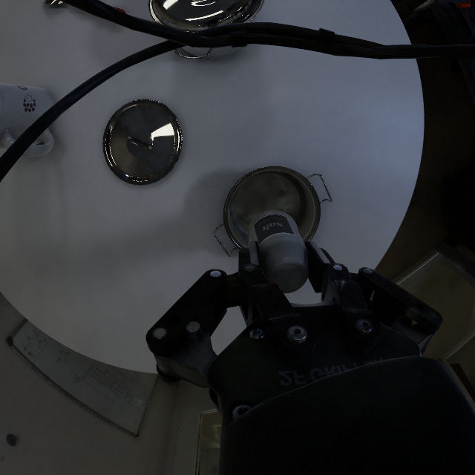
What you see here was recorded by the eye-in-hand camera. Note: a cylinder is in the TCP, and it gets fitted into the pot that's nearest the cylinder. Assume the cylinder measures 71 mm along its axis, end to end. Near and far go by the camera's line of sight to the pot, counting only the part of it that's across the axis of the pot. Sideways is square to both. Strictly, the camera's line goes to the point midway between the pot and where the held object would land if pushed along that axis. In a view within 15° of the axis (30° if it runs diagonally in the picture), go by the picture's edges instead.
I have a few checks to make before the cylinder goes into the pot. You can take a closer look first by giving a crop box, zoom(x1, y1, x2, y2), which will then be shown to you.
zoom(180, 100, 390, 310)
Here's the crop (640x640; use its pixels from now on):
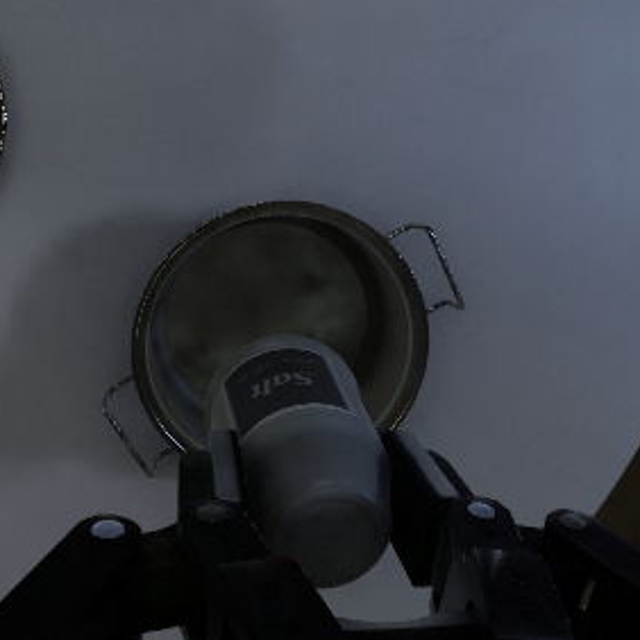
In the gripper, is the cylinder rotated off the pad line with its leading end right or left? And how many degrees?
0°
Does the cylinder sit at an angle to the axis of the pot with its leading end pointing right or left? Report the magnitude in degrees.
0°
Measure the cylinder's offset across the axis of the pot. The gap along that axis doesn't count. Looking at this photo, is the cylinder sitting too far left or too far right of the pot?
It's sitting too far left.
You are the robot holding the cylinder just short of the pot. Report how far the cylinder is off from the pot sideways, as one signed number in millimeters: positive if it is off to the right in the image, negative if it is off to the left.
-7.6 mm
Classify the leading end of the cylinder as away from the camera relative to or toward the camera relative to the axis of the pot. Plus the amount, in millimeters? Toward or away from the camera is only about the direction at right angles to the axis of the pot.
Away, 5.4 mm
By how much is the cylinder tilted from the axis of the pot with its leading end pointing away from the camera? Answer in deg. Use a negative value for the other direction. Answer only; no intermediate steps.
0
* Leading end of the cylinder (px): (282, 408)
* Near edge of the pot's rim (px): (224, 220)
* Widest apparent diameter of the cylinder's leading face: 155 px
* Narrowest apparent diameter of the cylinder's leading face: 141 px
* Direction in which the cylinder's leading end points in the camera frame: [0.00, -0.39, 0.92]
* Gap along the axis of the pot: 27.3 mm
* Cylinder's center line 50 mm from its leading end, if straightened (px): (313, 490)
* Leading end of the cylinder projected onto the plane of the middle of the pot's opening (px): (269, 376)
